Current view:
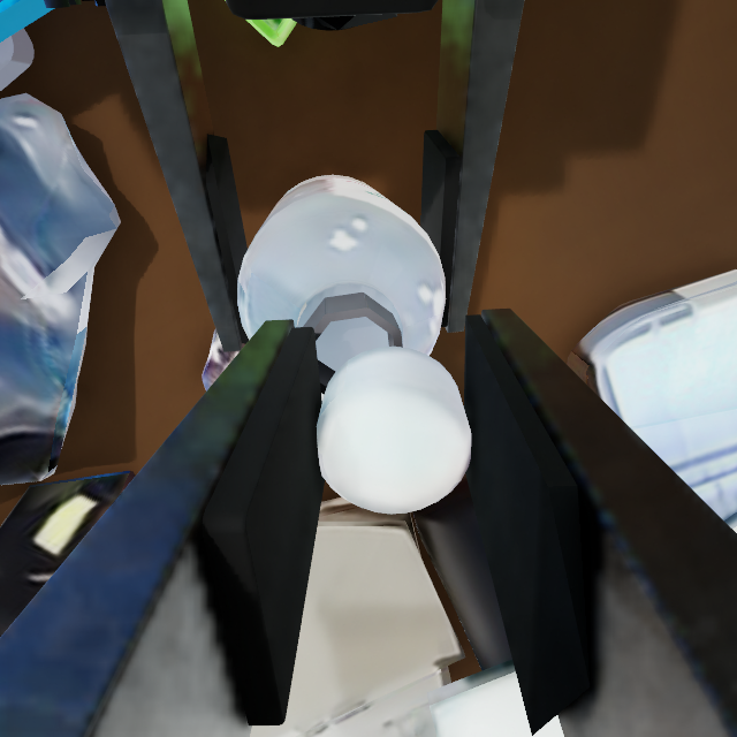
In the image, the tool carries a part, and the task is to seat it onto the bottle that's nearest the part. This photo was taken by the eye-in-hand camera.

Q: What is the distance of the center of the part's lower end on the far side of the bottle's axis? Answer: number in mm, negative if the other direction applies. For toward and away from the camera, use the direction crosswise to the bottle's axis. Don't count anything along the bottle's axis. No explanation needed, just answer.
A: 8

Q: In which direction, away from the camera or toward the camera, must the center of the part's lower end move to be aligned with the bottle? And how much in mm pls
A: Toward, 8 mm

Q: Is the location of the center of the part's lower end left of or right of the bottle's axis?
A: Right

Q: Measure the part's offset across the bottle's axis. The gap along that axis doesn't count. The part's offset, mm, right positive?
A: 4 mm

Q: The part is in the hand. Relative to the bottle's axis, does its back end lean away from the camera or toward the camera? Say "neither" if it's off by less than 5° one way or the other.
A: neither

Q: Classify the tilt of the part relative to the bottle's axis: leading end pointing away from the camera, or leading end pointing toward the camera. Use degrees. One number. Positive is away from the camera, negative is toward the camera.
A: 2

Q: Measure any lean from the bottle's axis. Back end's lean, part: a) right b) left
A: b

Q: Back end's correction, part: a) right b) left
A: a
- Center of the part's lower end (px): (391, 411)
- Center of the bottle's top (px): (354, 358)
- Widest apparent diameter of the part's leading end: 139 px
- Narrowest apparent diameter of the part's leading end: 123 px
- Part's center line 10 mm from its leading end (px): (392, 444)
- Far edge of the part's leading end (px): (405, 469)
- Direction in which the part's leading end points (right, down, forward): [0.03, -0.39, 0.92]
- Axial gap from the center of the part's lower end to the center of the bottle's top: 5 mm
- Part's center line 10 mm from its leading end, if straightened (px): (401, 445)
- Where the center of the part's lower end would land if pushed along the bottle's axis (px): (387, 397)
